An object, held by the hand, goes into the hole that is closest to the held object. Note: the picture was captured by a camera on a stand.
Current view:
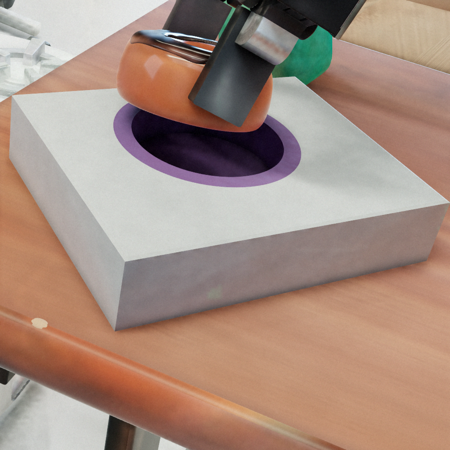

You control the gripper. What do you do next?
Swing the object's rear end 3 degrees to the left and 16 degrees toward the viewer, pivoting on its lower end. Move the object 9.5 mm to the right and 1.5 mm toward the viewer. Then push it straight in.

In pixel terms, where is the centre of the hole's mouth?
(208, 135)

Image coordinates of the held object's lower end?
(188, 110)

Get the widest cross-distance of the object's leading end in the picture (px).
146

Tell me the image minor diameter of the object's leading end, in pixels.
27

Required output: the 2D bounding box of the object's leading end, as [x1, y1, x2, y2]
[116, 89, 259, 134]

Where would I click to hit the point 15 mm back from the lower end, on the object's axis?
(197, 73)

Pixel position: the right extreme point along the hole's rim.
(284, 150)

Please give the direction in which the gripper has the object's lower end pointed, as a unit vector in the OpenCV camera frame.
[-0.25, 0.92, 0.30]

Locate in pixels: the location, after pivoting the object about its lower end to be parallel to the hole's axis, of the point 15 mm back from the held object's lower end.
(194, 75)

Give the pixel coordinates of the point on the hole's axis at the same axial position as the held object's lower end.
(212, 116)

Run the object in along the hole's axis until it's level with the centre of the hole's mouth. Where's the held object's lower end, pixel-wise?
(185, 129)
